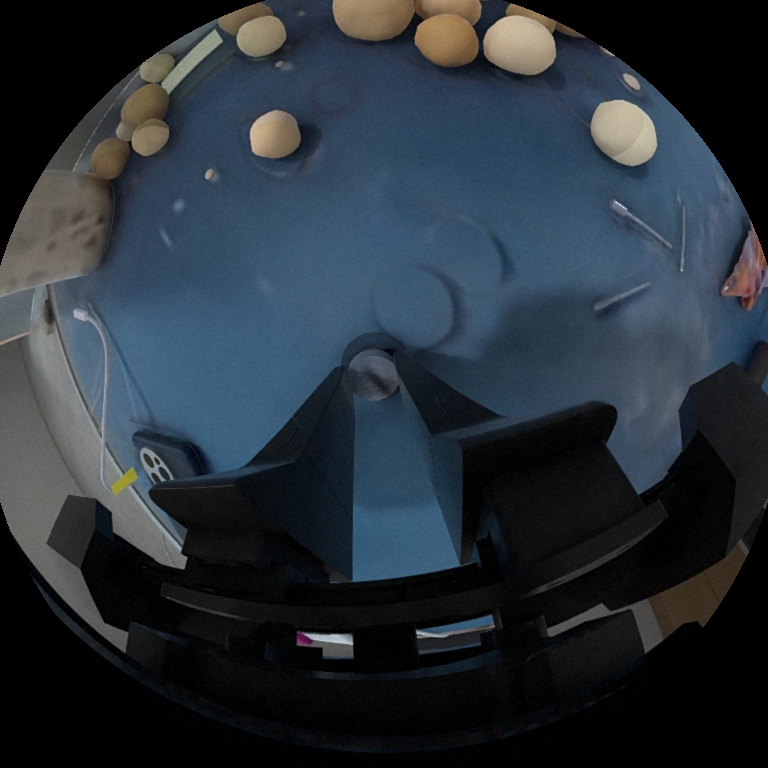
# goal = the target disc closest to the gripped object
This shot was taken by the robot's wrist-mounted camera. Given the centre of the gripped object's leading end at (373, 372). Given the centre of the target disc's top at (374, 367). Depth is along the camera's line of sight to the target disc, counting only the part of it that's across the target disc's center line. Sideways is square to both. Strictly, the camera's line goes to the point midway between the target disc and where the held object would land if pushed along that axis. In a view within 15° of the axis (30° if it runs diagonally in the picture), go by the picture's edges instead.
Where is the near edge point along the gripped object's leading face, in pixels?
(385, 352)

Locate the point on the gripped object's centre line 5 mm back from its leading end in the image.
(373, 378)

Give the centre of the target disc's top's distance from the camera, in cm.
11.7 cm

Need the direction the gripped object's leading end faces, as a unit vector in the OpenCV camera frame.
[-0.06, -0.52, 0.85]

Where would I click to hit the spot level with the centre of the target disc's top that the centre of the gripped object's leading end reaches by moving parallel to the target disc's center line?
(375, 367)

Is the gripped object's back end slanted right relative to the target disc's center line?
Yes

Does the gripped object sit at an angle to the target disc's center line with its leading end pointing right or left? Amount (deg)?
16° left
